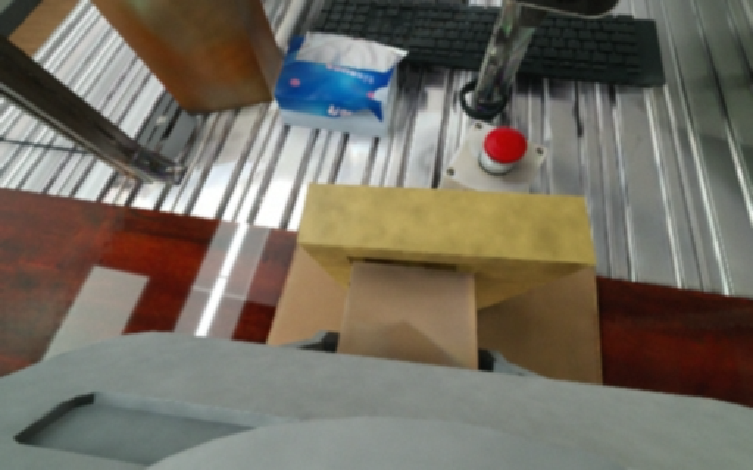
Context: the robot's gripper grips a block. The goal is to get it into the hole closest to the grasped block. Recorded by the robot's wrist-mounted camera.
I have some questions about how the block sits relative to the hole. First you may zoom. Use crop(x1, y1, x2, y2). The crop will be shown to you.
crop(270, 140, 550, 420)
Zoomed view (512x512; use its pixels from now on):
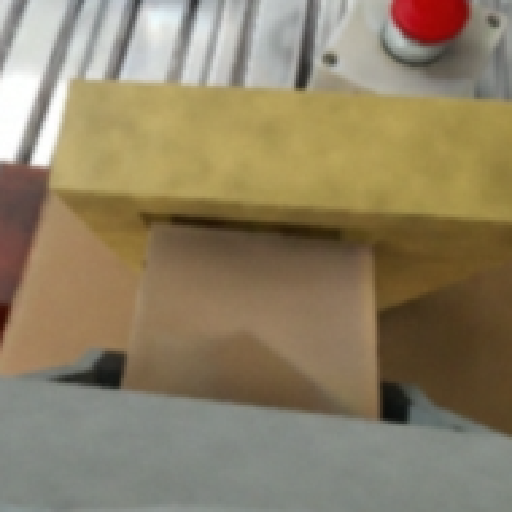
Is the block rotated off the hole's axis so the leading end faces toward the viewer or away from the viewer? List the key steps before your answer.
If it were straight, the block would be seen about 79° from end-on
It's seen about 71° from end-on
Its rear end leans 79 - 71 = 8° toward the viewer, so its leading end points away from the viewer
Final answer: Away
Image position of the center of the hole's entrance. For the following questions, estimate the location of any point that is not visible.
(254, 248)
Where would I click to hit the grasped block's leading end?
(254, 267)
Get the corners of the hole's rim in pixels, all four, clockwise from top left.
(137, 212), (388, 231), (338, 275), (167, 260)
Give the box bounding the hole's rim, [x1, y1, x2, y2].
[137, 212, 388, 275]
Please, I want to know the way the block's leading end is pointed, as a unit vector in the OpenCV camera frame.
[0.13, -0.87, 0.47]
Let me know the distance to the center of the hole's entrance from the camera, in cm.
16.0 cm
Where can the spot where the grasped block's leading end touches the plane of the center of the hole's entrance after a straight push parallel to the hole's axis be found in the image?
(255, 252)
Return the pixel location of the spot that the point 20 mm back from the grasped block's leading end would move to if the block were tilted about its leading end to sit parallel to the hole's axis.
(250, 333)
